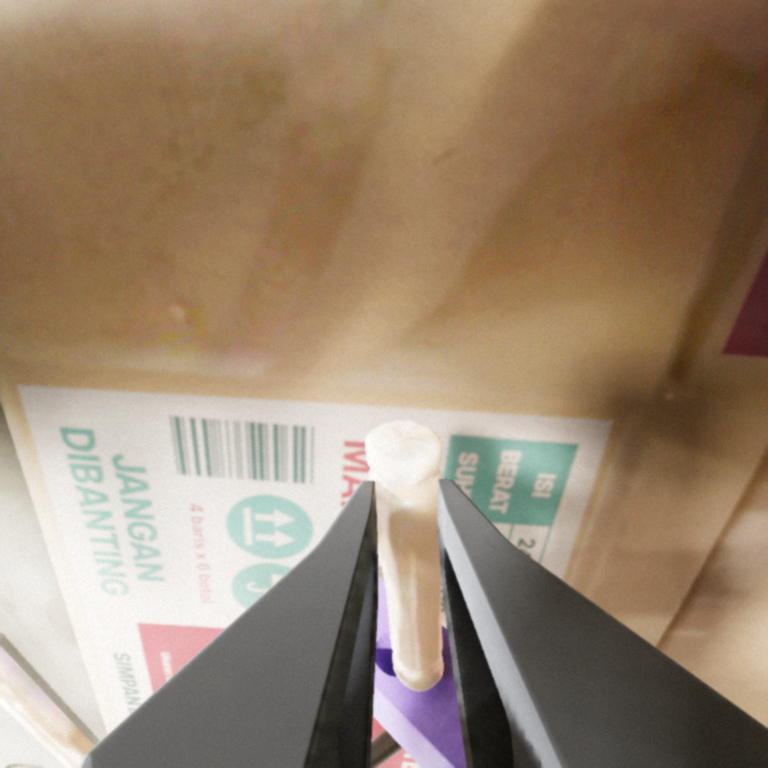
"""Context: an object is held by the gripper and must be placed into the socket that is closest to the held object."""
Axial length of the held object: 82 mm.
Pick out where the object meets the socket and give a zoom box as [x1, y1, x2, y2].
[330, 558, 540, 768]
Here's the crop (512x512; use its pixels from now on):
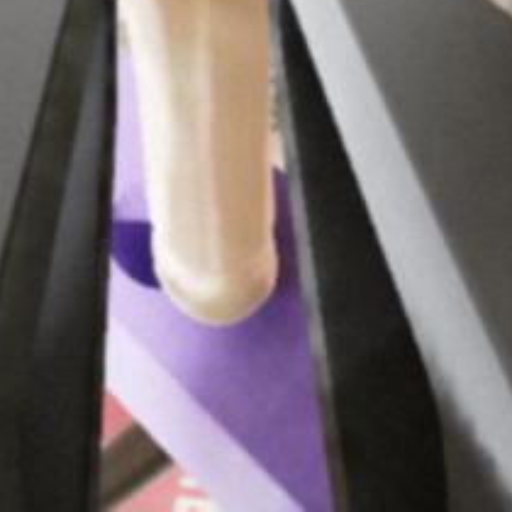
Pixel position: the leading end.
(214, 265)
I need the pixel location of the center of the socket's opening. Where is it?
(163, 228)
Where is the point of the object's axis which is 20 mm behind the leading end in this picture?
(207, 158)
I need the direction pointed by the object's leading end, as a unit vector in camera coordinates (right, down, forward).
[0.07, 0.87, 0.49]
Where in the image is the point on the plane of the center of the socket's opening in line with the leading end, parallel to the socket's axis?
(217, 272)
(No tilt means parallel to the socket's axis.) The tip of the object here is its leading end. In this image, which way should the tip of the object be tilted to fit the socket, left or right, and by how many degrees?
Right, 8 degrees
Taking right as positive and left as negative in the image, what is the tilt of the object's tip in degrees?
-8°
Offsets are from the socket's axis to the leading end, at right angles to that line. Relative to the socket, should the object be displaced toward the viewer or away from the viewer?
Away from the viewer
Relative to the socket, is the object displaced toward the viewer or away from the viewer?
Toward the viewer
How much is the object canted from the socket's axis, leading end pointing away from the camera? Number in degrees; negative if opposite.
2
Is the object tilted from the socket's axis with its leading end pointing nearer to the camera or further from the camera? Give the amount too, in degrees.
further, 2 deg
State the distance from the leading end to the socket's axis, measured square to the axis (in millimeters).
9.3 mm
